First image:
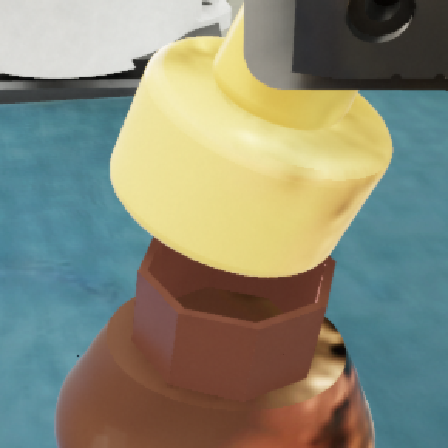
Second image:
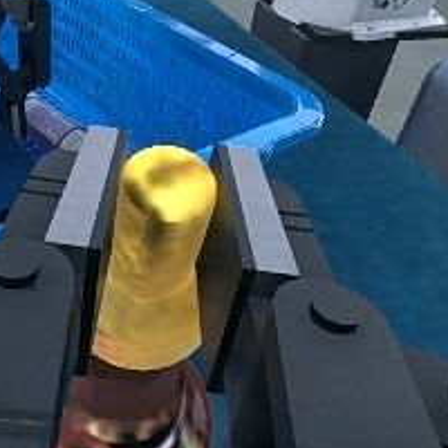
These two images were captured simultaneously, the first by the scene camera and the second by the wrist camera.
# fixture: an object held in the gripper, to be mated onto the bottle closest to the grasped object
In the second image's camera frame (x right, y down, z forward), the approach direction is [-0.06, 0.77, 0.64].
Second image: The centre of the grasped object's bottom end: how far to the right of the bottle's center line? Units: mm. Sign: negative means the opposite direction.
3.2
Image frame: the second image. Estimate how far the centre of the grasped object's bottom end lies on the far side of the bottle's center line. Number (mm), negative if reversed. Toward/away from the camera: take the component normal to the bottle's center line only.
4.8
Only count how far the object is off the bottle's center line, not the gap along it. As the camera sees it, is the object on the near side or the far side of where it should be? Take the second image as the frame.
the far side
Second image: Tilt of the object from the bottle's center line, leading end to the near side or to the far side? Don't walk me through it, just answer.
Far side
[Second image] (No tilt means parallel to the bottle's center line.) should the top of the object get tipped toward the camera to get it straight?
no
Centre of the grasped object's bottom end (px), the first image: [217, 204]
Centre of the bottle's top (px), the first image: [237, 266]
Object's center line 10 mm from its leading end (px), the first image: [246, 148]
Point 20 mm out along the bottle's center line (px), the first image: [258, 149]
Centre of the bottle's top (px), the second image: [122, 332]
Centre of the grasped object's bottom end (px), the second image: [139, 295]
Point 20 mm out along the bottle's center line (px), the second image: [127, 275]
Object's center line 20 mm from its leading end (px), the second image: [150, 254]
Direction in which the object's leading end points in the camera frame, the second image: [-0.10, 0.55, 0.83]
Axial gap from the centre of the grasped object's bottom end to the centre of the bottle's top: 8.3 mm
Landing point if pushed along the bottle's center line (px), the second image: [137, 317]
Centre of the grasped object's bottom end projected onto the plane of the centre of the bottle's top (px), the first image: [211, 249]
